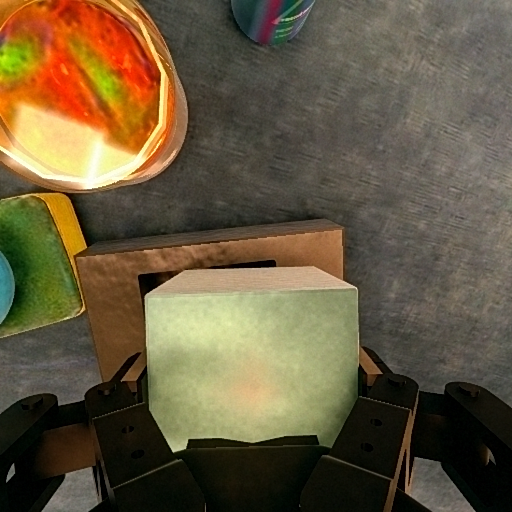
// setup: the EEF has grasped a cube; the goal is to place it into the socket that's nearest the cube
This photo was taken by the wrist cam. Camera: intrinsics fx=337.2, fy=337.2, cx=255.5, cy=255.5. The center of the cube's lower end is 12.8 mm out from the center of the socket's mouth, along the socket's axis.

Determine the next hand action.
Swing the cube's tail end 4 degrees right and 11 degrees away from the camera, pivoting on its leading end. Twist it 4 degrees counterclockwise, as seen from its tail end. Shift the cube 19.7 mm left and 3.0 mm away from the camera. Then guide it straight in.
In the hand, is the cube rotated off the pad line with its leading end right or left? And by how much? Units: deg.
0 degrees
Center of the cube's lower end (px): (250, 333)
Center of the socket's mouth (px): (215, 331)
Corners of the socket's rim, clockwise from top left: (135, 274), (275, 259), (284, 380), (158, 397)
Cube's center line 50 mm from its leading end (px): (251, 369)
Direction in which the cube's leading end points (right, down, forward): [-0.02, -0.05, 1.00]
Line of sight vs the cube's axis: 16 degrees
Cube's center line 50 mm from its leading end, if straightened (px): (261, 392)
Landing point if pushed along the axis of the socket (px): (249, 323)
